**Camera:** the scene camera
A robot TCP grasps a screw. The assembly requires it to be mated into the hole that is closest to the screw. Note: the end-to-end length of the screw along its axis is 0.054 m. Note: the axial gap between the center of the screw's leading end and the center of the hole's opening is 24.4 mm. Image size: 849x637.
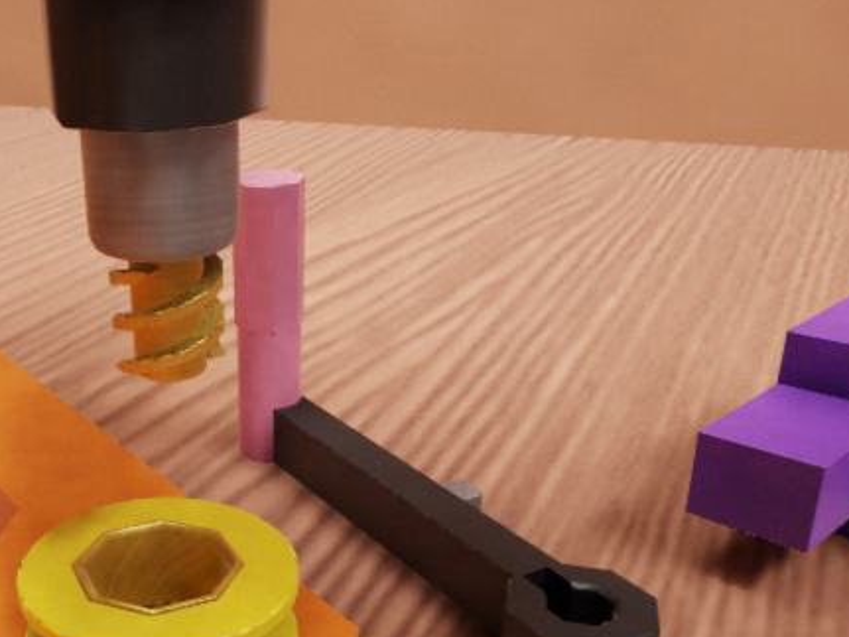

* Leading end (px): [171, 369]
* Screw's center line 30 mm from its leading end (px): [157, 87]
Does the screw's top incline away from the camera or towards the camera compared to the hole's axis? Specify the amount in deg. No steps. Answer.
Towards, 1°
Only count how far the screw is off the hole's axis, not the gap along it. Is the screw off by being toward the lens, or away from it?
Away from the lens, 1.4 mm.
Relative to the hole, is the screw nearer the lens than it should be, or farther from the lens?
Farther
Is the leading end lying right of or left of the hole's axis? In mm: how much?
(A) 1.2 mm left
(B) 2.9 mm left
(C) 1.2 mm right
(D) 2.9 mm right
D
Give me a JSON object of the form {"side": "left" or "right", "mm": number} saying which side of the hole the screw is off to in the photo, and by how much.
{"side": "right", "mm": 2.9}
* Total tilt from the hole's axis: 1°
